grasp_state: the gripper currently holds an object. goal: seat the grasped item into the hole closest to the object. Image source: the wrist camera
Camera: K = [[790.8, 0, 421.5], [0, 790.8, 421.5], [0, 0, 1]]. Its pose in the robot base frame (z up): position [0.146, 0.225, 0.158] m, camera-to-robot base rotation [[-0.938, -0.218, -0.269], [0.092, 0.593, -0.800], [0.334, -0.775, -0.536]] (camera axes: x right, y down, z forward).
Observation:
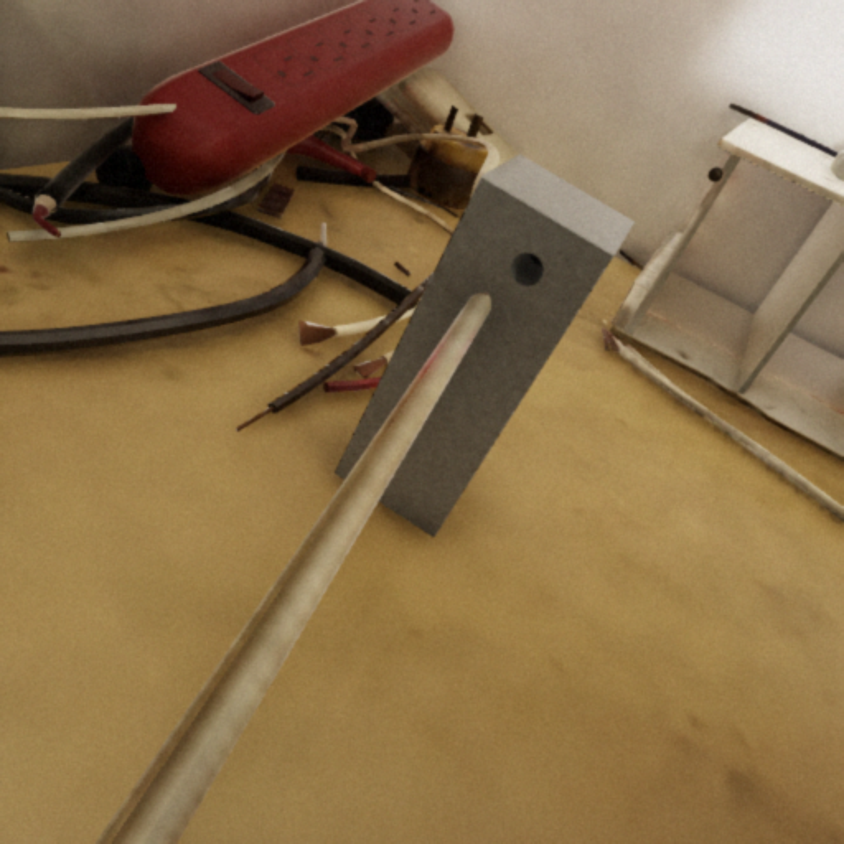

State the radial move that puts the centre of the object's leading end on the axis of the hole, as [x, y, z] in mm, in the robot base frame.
[-5.0, 2.6, 7.8]

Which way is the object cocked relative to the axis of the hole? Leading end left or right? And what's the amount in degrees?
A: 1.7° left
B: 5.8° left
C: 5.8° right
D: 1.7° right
B

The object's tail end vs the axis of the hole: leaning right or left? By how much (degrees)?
Right, 5.8°

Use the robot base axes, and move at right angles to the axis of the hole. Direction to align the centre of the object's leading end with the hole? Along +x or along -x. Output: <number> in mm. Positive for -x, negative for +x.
5.0

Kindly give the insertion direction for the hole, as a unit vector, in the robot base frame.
[-0.46, -0.89, 0.00]

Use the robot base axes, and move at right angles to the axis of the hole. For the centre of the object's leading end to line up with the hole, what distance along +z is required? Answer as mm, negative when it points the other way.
7.8

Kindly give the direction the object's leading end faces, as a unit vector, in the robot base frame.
[-0.38, -0.92, -0.04]

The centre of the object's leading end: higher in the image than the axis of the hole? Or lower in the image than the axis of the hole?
Lower

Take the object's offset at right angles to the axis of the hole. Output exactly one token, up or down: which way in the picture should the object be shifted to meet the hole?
up

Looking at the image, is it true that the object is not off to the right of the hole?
Yes

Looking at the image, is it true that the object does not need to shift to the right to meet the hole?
No
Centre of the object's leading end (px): (485, 295)
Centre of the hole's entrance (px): (526, 269)
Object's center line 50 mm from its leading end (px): (437, 372)
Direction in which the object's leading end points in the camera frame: [0.26, -0.44, 0.86]
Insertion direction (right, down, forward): [0.35, -0.42, 0.83]
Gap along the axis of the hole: 7.9 mm
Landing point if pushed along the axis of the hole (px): (494, 286)
